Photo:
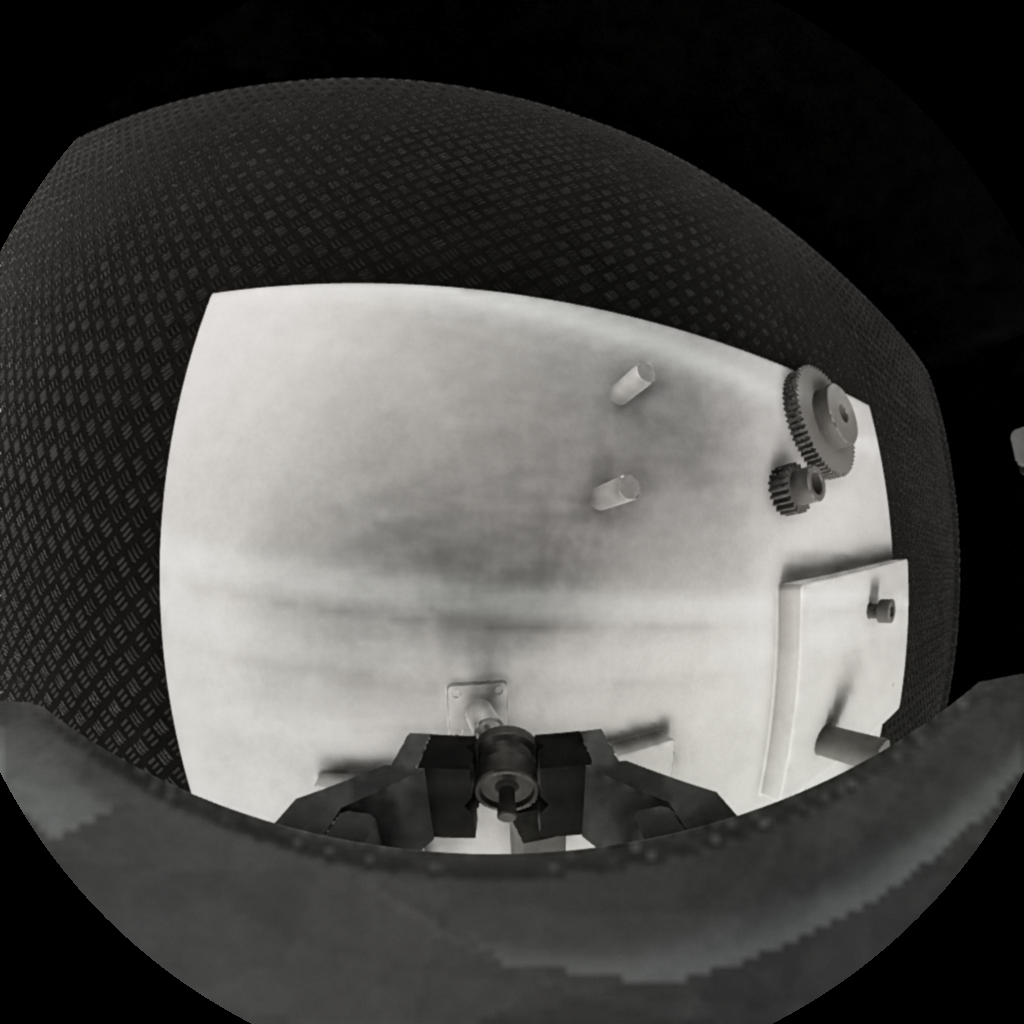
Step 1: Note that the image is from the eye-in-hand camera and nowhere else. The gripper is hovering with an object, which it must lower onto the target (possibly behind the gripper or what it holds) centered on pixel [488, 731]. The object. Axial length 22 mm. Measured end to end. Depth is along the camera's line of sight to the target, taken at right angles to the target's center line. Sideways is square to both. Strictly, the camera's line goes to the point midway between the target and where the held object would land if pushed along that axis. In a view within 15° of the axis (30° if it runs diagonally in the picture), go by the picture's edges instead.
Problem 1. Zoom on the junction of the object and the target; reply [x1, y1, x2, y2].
[400, 650, 580, 830]
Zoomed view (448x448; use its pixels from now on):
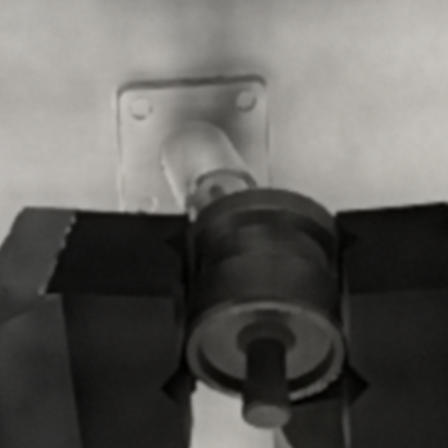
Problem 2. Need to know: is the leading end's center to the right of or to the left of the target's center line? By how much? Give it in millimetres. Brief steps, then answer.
Leading end at (264, 244), target at (221, 201)
Gap along the axis ≈ 11.1 mm
Pushed straight on, it lands at (239, 201)
Its miss has a component of 15.8 px to the right
Scale that way ≈ 9.56 px/mm
Offset = 15.8 / 9.56 = 1.7 mm
=> Right, 1.7 mm
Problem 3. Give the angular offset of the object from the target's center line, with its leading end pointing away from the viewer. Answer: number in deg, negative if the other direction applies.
-8
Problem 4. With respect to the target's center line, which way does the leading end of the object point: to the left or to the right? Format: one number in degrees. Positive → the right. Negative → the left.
18
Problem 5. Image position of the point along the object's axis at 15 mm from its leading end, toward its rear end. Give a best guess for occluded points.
(265, 354)
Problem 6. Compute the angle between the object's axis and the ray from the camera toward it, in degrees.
40 degrees
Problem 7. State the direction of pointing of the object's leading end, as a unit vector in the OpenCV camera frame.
[-0.02, -0.10, 0.99]
